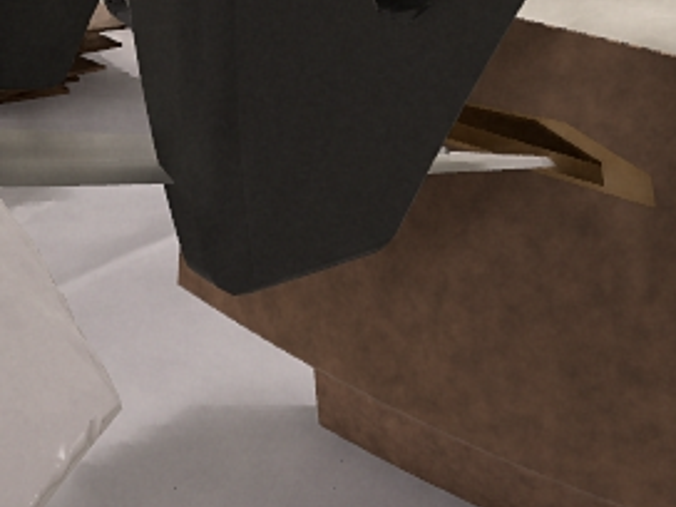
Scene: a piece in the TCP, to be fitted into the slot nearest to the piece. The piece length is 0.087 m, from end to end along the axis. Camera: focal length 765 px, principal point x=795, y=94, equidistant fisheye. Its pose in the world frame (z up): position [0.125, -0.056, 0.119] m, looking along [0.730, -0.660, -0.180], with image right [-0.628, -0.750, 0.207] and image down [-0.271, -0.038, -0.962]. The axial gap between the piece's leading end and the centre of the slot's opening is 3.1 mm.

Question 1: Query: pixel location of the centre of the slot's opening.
x=427, y=109
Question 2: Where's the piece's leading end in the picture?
x=402, y=151
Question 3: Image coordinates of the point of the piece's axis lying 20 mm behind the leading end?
x=281, y=150
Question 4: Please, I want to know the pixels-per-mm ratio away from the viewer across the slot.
6.9
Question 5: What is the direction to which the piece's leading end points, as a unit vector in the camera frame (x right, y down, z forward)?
[0.10, 0.07, 0.99]
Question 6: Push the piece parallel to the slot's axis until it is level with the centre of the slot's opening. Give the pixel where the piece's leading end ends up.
x=418, y=151
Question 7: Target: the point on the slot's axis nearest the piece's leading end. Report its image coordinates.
x=412, y=108
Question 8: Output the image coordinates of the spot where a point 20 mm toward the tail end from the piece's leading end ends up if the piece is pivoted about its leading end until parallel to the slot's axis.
x=277, y=152
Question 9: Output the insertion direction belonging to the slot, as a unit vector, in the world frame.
[0.63, -0.75, -0.21]
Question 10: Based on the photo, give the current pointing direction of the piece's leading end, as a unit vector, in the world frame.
[0.64, -0.74, -0.22]
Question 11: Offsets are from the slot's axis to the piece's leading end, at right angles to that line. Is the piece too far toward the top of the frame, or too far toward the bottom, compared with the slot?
Too far toward the bottom
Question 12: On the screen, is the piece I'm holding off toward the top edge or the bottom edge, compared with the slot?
bottom
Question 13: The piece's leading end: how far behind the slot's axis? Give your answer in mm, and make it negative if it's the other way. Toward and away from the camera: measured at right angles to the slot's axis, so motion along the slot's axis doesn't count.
1.3
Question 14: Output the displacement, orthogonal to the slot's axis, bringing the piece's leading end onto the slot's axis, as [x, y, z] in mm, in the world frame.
[0.6, -0.9, 4.8]
